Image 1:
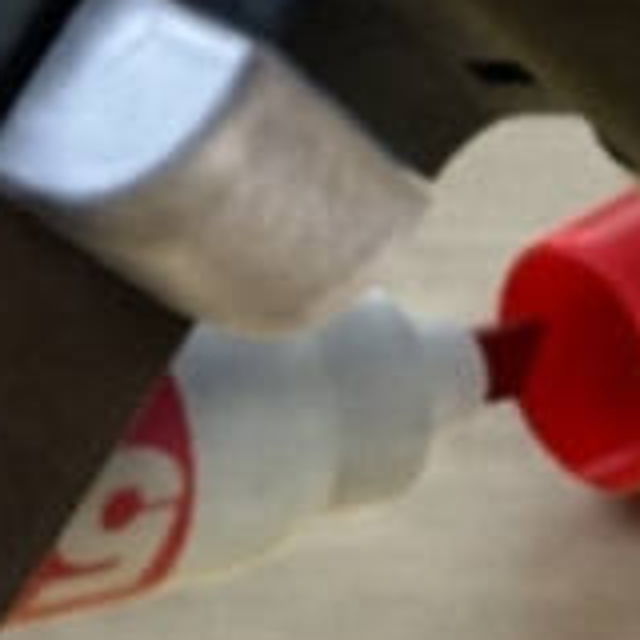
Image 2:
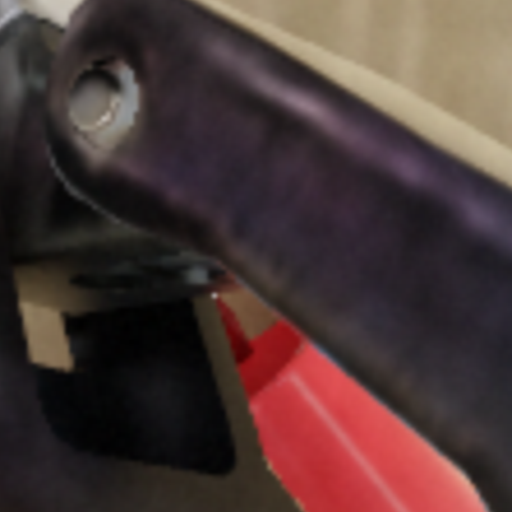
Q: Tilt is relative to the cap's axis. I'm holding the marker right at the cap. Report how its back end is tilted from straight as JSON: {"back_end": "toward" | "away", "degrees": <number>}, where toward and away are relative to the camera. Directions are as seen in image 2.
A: {"back_end": "toward", "degrees": 8.9}
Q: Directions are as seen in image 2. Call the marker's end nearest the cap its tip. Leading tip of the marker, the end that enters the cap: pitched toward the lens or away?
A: Away
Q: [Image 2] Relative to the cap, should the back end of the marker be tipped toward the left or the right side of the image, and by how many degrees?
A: Toward the right side, 3.6 degrees
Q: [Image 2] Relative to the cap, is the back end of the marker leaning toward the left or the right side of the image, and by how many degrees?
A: Toward the left side, 3.6 degrees
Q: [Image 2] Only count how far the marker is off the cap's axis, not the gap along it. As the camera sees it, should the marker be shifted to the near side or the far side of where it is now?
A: the far side
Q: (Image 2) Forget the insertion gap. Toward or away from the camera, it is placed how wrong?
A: Too much toward the camera
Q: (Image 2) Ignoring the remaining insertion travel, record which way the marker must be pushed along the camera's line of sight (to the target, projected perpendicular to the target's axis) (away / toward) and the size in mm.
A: Away, 2 mm
